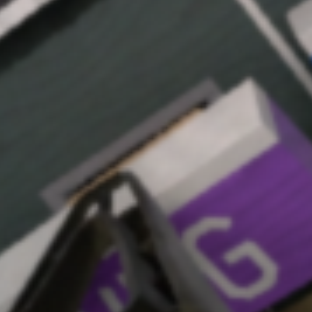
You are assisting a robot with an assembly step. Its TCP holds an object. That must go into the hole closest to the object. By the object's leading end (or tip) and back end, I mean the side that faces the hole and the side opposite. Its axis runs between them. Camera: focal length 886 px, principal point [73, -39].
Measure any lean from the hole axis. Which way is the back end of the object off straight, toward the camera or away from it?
Away from the camera, by 7°.
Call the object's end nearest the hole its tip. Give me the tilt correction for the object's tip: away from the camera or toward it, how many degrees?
Away from the camera, 7°
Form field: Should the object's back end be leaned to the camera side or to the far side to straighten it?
The back end should be leaned 7° to the camera side.
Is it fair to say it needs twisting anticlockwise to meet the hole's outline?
No
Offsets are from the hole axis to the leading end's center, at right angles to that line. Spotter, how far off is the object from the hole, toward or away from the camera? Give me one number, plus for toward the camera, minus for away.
+3.3 mm
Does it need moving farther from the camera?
Yes.
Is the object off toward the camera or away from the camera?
toward the camera
